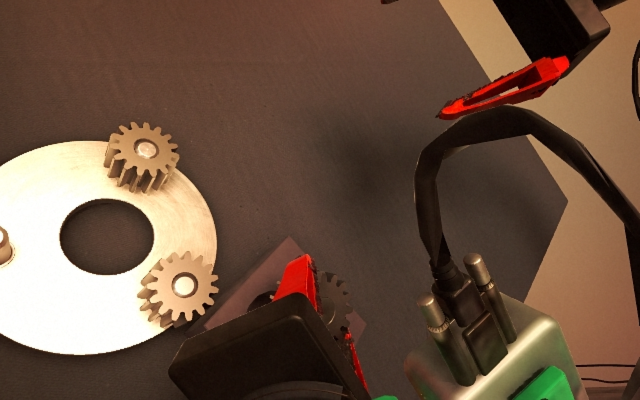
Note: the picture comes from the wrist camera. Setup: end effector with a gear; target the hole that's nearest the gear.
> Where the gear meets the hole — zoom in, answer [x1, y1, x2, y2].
[180, 210, 370, 400]
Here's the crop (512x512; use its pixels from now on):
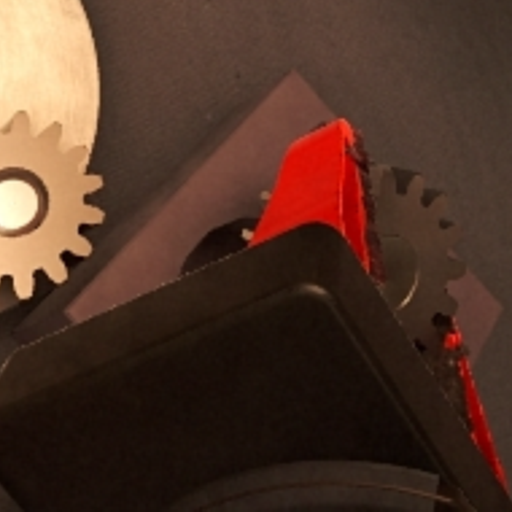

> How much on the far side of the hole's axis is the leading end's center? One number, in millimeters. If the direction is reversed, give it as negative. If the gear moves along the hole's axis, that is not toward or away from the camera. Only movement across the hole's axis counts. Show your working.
Leading end at (322, 249), hole at (260, 313)
Gap along the axis ≈ 29.2 mm
Pushed straight in, it lands at (257, 273)
Its miss has a component of 7.9 px away from the camera
Scale that way ≈ 3.59 px/mm
Offset = 7.9 / 3.59 = 2.2 mm
Final answer: +2.2

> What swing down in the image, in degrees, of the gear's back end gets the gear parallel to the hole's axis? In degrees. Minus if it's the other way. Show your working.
Leading end at (322, 249)
20 mm back along its center line: (373, 268)
If it were straight, that would be at (374, 230)
The difference has a component of 35.9 px down in the image
At about 4.99 px/mm, that's 35.9 / 4.99 = 7.2 mm
Its back end leans asin(7.2 / 20) = 21° that way, so its leading end points up in the image
Final answer: -21

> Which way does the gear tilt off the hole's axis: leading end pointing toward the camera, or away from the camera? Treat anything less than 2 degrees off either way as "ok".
away
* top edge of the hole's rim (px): (235, 218)
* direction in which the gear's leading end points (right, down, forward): [-0.58, 0.05, 0.82]
